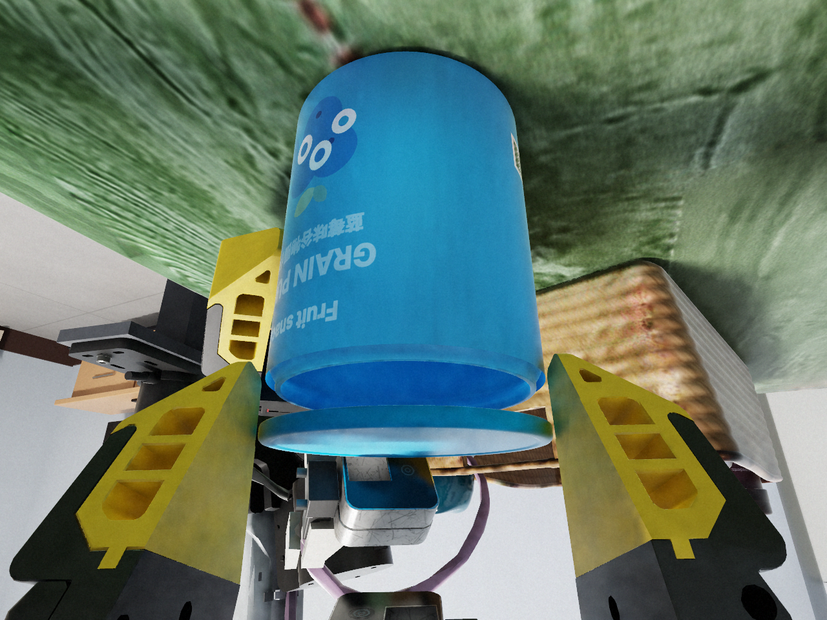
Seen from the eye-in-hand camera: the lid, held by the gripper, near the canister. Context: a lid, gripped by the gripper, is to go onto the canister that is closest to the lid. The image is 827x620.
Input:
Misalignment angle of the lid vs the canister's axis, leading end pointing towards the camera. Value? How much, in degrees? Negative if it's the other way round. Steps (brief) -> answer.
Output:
If it were straight, the lid would be seen about 81° from end-on
It's seen about 83° from end-on
Its rear end leans 83 - 81 = 2° farther from the camera, so its leading end points closer to the camera
So: 2

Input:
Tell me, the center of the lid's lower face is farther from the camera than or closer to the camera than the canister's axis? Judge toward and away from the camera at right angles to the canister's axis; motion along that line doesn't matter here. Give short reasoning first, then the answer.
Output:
Leading end at (406, 430), canister at (406, 396)
Gap along the axis ≈ 10.5 mm
Pushed straight on, it lands at (406, 401)
Its miss has a component of 4.4 px farther from the camera
Scale that way ≈ 0.61 px/mm
Offset = 4.4 / 0.61 = 7.2 mm
So: farther

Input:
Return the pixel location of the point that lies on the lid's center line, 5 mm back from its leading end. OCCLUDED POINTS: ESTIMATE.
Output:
(406, 445)

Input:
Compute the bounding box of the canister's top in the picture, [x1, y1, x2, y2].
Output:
[274, 359, 535, 419]

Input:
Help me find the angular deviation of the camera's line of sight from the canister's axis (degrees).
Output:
77°

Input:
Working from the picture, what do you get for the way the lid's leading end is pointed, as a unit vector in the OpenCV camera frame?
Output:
[0.00, -0.93, 0.38]
